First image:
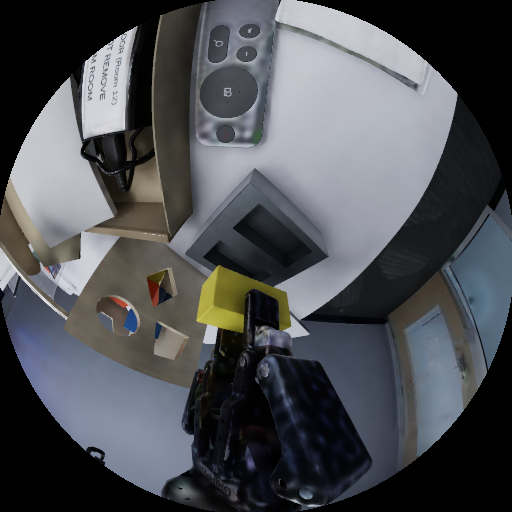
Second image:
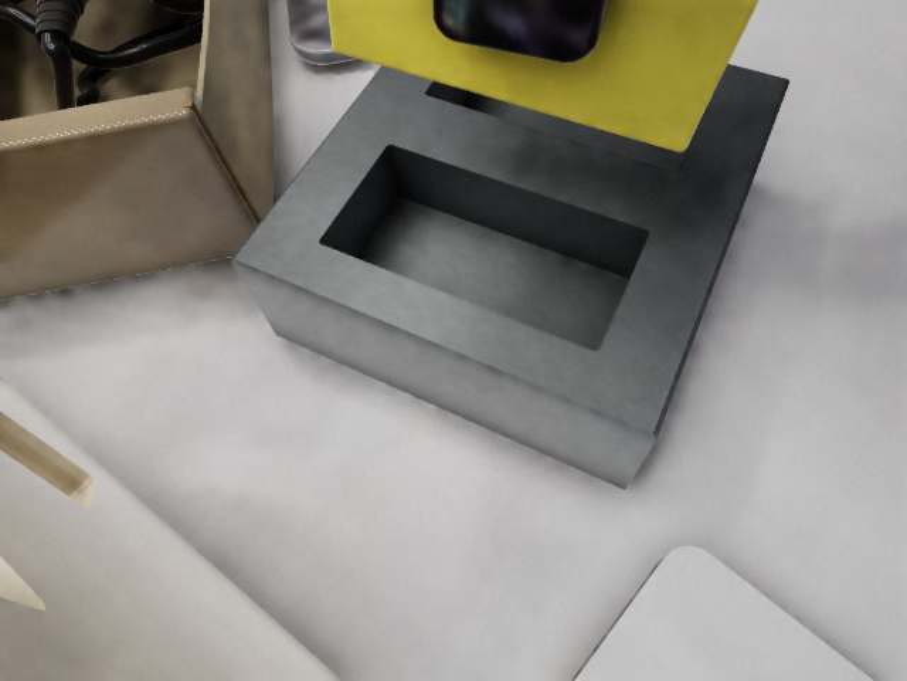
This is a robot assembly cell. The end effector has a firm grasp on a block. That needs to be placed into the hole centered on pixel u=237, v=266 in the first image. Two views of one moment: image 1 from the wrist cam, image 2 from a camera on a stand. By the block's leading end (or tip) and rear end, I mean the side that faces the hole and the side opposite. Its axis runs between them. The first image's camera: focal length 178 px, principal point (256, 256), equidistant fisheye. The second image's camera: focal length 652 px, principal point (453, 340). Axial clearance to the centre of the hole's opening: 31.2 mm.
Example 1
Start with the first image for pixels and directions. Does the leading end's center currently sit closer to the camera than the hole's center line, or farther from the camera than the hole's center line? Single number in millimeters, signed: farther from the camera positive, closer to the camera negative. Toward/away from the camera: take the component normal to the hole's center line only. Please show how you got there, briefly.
The first image: leading end at (245, 289), hole at (237, 266)
The second image: leading end at (526, 49), hole at (481, 237)
Let g be the gap along the axis, d the offset away from the first image's camera, and s the offset to the right in the first image
s ≈ 9.8 mm
In the first image it looks 14.9 mm out along the axis: 0.77 g + 0.64 d - 0.03 s = 14.9
In the second image it looks 30.5 mm out along the axis: 0.61 g - 0.79 d + 0.07 s = 30.5
Solving: g = 31.1 mm, d = -13.7 mm
=> -13.7
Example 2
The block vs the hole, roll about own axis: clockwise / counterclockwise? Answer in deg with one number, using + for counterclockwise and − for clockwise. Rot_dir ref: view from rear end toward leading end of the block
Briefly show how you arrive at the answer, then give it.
Across its leading end, its midline runs from (209, 275) to (275, 299)
Matched to the hole, that would run from (211, 273) to (272, 301)
So it's rolled about 7° counterclockwise
=> +7
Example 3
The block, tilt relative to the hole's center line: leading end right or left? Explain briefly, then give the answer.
Leading end at (245, 289)
10 mm back along its center line: (245, 300)
If it were straight, that would be at (243, 300)
The difference has a component of 1.7 px right
At about 1.42 px/mm, that's 1.7 / 1.42 = 1.2 mm
Its rear end leans asin(1.2 / 10) = 7° that way, so its leading end points left
=> Left
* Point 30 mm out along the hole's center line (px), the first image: (231, 294)
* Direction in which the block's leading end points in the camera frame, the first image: [-0.02, -0.72, 0.69]
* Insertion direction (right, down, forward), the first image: [0.10, -0.71, 0.70]
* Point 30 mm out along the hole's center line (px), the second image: (477, 120)
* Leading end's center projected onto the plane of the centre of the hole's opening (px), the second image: (520, 179)
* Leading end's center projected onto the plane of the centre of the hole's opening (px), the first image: (250, 258)
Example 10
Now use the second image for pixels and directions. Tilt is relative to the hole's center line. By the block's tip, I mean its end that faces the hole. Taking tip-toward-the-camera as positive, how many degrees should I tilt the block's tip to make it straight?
-2 degrees
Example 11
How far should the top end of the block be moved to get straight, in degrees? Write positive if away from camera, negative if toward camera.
-2°
